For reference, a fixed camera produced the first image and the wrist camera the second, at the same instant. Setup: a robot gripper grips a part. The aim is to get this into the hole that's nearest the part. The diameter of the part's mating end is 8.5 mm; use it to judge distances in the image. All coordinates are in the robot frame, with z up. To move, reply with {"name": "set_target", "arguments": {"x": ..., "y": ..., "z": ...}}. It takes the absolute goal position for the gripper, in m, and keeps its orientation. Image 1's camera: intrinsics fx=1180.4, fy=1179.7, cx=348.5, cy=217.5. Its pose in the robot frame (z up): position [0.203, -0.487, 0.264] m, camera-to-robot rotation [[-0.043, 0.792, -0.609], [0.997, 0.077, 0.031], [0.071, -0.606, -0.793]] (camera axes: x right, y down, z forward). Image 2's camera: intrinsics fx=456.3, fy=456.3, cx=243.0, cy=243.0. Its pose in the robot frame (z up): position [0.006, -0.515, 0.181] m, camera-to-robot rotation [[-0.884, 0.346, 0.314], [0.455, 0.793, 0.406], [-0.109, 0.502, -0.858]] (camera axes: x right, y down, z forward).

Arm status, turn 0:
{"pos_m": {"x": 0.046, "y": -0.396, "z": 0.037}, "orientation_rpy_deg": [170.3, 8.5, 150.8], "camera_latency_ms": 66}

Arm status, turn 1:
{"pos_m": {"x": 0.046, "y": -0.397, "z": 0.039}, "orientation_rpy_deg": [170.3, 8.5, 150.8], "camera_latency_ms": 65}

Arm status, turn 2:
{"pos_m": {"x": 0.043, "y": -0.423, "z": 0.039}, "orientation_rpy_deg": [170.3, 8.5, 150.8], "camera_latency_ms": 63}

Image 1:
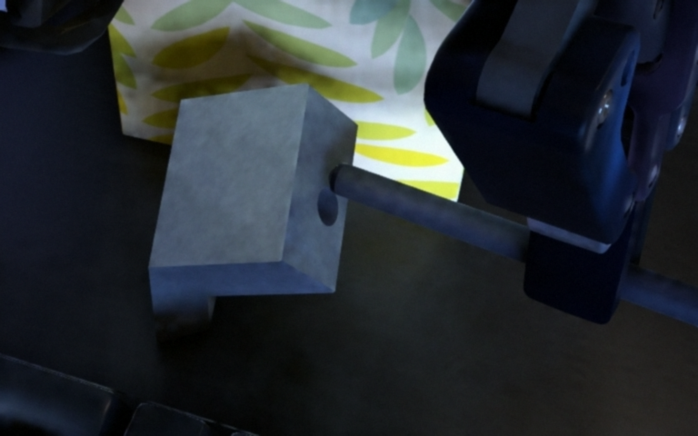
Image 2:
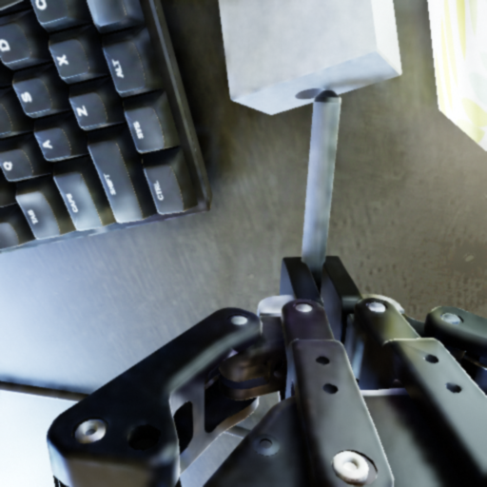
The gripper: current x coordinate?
0.043 m

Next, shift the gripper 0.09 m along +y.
{"name": "set_target", "arguments": {"x": 0.043, "y": -0.333, "z": 0.039}}

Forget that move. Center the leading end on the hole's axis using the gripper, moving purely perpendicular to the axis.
{"name": "set_target", "arguments": {"x": 0.049, "y": -0.422, "z": 0.034}}

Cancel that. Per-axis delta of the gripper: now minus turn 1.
{"x": -0.003, "y": -0.026, "z": 0.000}

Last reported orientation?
[170.3, 8.5, 150.8]
